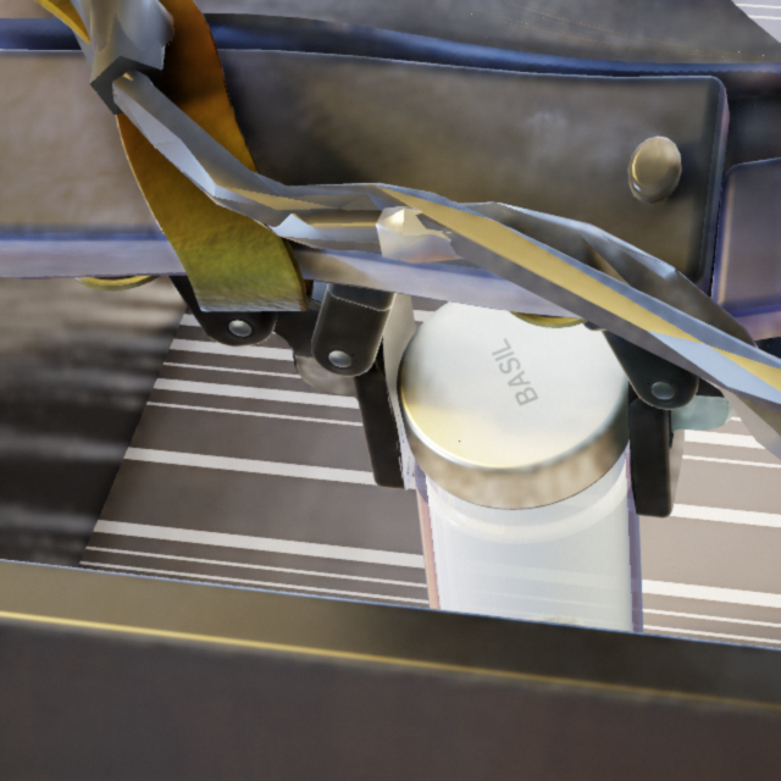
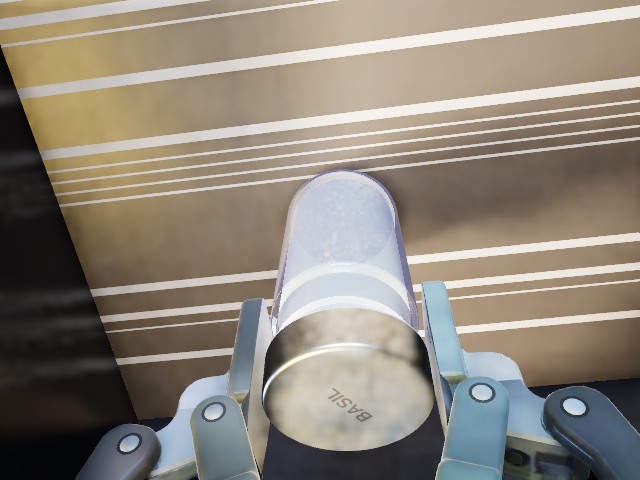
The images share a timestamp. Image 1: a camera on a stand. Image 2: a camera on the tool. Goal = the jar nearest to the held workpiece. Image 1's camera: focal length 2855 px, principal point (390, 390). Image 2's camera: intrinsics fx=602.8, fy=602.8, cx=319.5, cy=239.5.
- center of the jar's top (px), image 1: (524, 454)
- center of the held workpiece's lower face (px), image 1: (520, 414)
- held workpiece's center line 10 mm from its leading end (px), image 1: (515, 383)
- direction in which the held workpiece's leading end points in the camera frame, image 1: [0.14, 0.58, 0.80]
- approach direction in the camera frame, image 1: [0.09, 0.73, 0.68]
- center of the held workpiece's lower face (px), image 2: (346, 362)
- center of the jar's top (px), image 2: (344, 329)
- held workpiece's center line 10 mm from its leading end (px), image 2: (347, 392)
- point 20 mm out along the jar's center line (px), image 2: (345, 375)
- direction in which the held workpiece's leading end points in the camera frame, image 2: [0.01, -0.63, 0.78]
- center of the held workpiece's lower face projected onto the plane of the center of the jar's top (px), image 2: (345, 334)
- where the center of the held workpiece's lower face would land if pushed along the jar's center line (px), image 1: (523, 461)
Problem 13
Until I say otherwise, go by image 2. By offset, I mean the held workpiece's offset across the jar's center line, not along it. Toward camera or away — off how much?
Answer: 2 mm away from the camera.
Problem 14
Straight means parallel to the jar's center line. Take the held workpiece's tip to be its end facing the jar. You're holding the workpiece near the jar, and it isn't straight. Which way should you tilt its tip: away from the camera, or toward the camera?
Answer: away
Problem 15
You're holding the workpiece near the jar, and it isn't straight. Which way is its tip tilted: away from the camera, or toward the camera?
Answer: toward
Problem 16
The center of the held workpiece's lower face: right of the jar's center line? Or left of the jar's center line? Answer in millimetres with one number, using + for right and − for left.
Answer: 0
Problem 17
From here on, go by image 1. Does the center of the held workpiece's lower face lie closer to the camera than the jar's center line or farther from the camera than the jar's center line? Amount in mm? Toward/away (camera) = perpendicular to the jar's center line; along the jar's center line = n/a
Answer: closer, 2 mm
